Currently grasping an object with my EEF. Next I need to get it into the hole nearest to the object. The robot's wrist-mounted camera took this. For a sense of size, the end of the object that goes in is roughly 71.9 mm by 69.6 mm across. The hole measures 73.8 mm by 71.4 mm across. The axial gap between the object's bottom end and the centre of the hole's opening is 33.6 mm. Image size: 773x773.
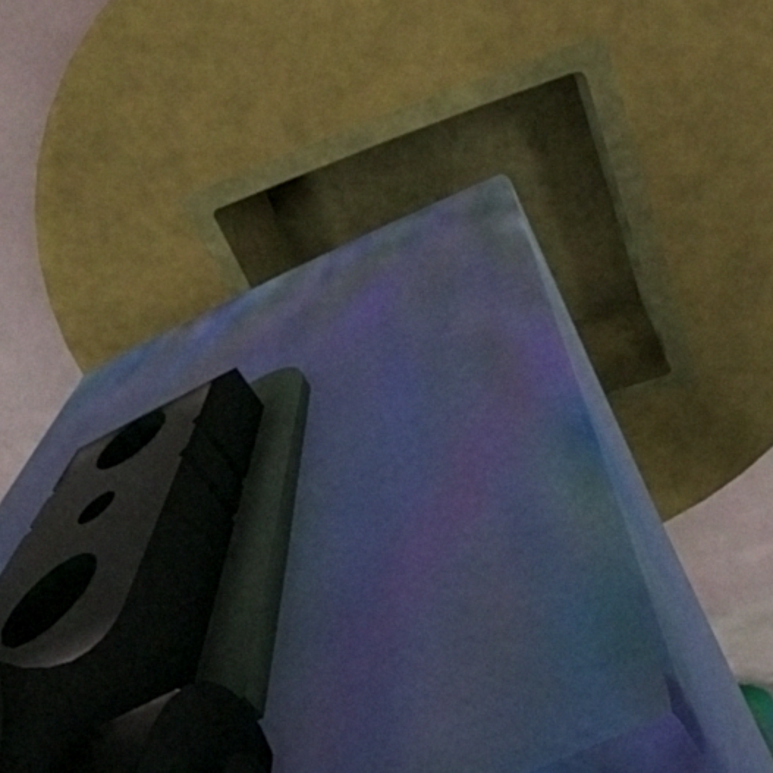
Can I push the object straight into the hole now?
Not yet. Tilt the object's back end 3° to the left and 8° away from the viewer, pivoting on its leading end. Turn it 4° clockwise, as seen from its back end. Move the object 10.7 mm to the right and 6.6 mm toward the viewer. Then guide it straight in.
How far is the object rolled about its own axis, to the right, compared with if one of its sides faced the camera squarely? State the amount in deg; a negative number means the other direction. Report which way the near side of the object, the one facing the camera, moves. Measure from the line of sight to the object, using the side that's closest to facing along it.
-27
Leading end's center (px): (381, 449)
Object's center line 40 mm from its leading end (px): (375, 685)
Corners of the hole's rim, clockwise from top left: (197, 205), (583, 68), (675, 382), (351, 468)
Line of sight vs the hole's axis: 34°
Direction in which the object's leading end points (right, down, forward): [-0.04, -0.33, 0.94]
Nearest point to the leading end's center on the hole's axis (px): (451, 421)
